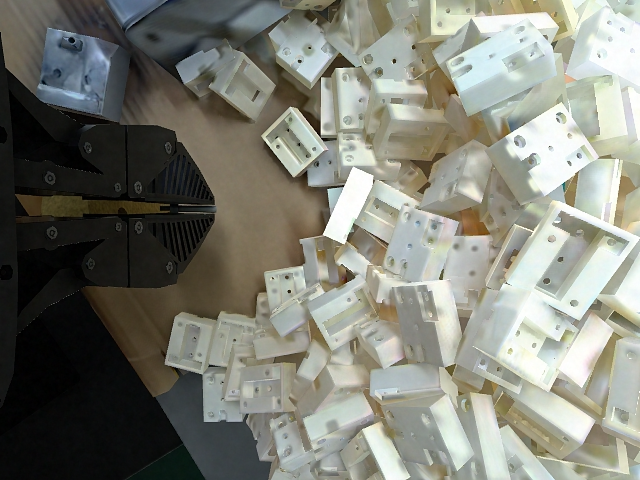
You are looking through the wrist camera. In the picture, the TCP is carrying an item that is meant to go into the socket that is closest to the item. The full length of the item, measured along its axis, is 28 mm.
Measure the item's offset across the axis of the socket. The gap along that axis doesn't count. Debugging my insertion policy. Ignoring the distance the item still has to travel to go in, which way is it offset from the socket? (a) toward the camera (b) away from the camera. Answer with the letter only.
a

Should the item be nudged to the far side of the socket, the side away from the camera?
Yes

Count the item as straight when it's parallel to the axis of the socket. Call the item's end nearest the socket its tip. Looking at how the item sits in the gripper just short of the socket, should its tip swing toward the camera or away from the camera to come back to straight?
Its tip should swing 19° away from the camera.

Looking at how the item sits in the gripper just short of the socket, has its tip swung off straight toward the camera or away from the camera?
Its tip has swung 19° toward the camera.

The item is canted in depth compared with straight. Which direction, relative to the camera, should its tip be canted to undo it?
Away from the camera

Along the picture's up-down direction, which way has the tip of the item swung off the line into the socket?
Upward

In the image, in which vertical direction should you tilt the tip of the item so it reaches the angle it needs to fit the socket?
Down
